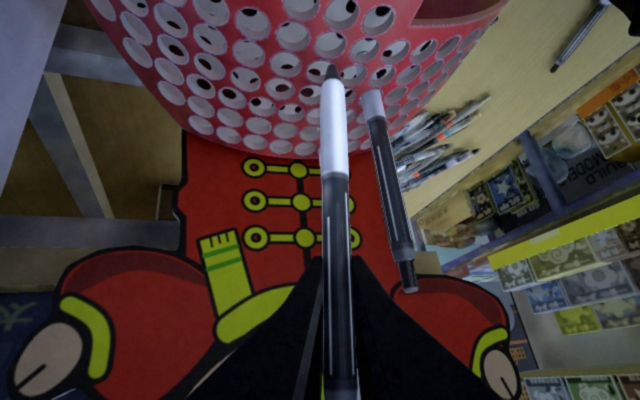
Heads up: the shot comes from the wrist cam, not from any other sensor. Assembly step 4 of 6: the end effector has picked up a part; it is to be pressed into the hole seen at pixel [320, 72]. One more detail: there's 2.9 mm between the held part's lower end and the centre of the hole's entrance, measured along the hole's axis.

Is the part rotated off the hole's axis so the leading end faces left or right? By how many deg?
Right, 6°

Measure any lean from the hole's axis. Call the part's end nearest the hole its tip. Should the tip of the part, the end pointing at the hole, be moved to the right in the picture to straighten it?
No

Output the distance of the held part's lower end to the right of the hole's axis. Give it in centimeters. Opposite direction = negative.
+0.56

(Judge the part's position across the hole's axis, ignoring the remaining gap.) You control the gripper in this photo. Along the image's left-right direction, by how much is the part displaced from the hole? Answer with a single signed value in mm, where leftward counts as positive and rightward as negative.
-5.6 mm

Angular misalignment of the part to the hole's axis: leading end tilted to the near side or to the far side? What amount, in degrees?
Near side, 1°

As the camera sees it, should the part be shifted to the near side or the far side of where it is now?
the far side

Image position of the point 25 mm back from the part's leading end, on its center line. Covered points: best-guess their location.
[333, 110]

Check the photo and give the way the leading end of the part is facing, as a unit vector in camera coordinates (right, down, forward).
[0.00, -0.90, 0.43]

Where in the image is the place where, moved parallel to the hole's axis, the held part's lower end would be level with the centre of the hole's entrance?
[331, 61]

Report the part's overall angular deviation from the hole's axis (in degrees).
6°

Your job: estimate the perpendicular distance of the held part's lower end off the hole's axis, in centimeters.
0.74 cm
